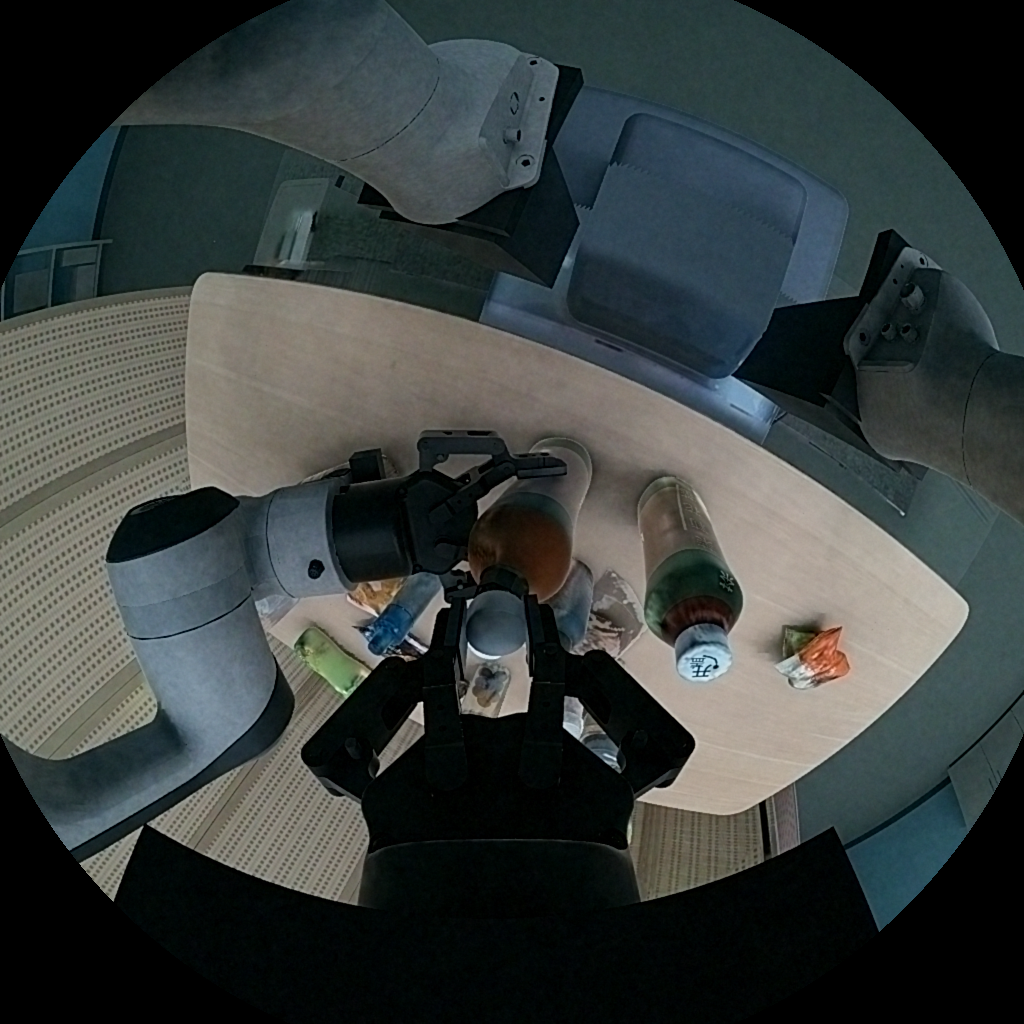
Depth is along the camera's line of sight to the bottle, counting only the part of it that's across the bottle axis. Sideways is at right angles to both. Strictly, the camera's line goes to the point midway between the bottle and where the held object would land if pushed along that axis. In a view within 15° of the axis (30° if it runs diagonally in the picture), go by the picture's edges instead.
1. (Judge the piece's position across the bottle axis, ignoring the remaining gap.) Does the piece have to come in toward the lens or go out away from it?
in
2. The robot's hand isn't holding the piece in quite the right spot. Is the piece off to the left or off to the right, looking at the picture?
It's off to the right.
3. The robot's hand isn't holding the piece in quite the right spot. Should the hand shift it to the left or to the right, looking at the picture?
It should shift it to the left.
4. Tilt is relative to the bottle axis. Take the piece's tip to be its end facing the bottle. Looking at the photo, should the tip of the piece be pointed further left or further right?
It should be pointed further right.
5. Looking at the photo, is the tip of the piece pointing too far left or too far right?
It's pointing too far left.
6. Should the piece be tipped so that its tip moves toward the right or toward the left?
Its tip should move toward the right.
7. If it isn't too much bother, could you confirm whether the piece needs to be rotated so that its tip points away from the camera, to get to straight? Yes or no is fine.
No
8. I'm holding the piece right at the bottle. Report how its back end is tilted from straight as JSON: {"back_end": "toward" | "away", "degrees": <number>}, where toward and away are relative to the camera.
{"back_end": "toward", "degrees": 8}
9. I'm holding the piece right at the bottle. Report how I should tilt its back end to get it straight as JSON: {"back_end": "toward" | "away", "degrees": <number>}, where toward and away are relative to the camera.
{"back_end": "away", "degrees": 8}
